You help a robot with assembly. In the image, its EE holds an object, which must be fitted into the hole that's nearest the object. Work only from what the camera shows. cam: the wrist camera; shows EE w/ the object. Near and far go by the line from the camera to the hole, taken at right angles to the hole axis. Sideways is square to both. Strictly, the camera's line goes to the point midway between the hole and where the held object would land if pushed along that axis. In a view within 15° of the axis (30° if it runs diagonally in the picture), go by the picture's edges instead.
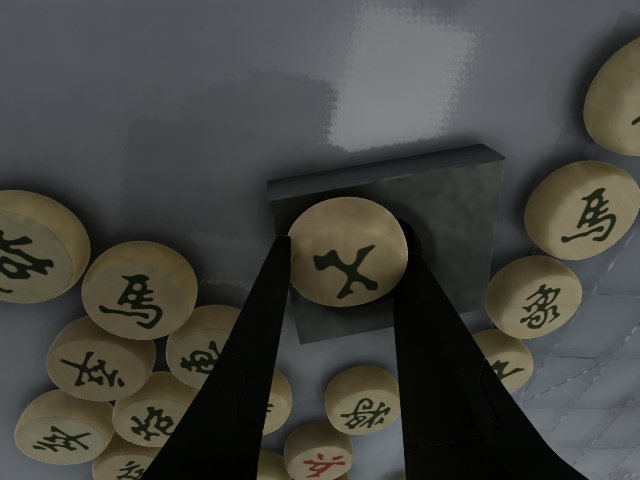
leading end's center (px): (342, 240)
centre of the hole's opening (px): (367, 263)
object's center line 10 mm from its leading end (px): (346, 263)
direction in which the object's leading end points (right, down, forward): [-0.07, -0.68, 0.73]
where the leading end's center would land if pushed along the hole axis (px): (340, 232)

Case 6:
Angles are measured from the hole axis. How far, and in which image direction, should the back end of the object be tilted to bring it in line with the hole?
8° to the right

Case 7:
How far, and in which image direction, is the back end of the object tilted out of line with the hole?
8° to the left

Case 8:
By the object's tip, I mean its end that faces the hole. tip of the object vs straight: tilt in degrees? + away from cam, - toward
-10°

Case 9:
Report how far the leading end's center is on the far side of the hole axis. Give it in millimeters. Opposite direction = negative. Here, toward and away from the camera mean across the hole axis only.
-15.7

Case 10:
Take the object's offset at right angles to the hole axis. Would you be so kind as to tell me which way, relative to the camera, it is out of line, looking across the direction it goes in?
Toward the camera
